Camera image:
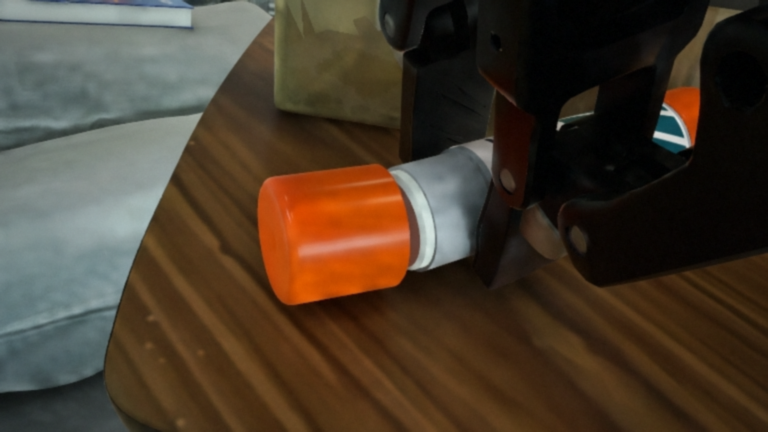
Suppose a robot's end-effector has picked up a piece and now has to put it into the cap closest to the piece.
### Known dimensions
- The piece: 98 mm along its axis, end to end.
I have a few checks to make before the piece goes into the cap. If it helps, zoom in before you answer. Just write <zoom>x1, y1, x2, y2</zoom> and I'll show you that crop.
<zoom>340, 90, 540, 290</zoom>
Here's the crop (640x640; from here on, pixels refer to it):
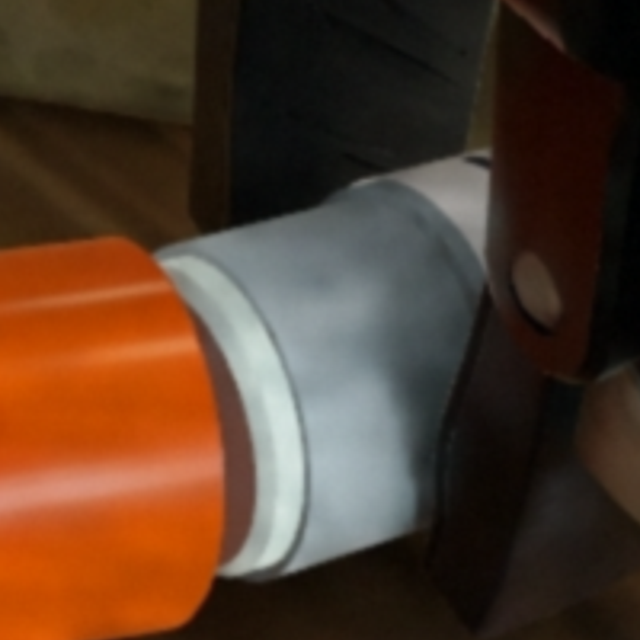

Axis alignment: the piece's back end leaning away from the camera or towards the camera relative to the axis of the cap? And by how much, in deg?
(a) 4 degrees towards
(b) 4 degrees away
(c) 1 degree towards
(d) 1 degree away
b

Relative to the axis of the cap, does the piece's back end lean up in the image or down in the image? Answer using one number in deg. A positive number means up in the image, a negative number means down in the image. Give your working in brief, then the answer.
Leading end at (173, 426)
20 mm back along its center line: (406, 355)
If it were straight, that would be at (422, 386)
The difference has a component of 32.8 px up in the image
At about 13.69 px/mm, that's 32.8 / 13.69 = 2.4 mm
Its back end leans asin(2.4 / 20) = 7° that way, so its leading end points down in the image
So: 7

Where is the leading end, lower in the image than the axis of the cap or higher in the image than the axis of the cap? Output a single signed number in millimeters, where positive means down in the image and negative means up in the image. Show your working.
Leading end at (173, 426), cap at (139, 432)
Gap along the axis ≈ 2.6 mm
Pushed straight in, it lands at (139, 431)
Its miss has a component of 0.5 px up in the image
Scale that way ≈ 14.47 px/mm
Offset = 0.5 / 14.47 = 0.0 mm
So: 0.0
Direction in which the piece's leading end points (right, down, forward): [-0.86, 0.25, -0.44]
